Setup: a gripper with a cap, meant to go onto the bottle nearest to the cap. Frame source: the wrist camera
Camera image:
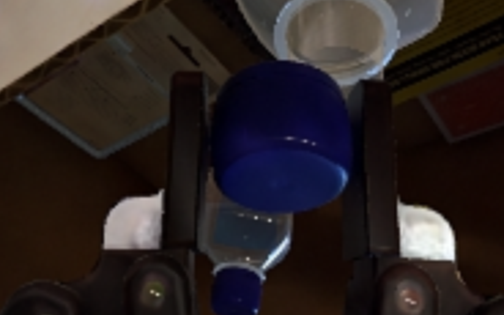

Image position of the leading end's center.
[279, 103]
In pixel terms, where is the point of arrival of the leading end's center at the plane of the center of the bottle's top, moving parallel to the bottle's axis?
[281, 83]
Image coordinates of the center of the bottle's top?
[335, 84]
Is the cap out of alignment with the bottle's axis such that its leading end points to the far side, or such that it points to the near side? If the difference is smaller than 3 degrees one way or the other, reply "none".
near side
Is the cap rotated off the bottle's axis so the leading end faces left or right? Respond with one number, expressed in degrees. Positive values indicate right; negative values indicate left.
-5.5
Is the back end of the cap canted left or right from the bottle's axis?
right
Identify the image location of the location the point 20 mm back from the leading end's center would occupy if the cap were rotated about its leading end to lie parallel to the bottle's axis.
[272, 169]
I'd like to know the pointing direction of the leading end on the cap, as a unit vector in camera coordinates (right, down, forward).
[0.00, -0.78, 0.62]
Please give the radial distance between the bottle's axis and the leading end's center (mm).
13.0 mm
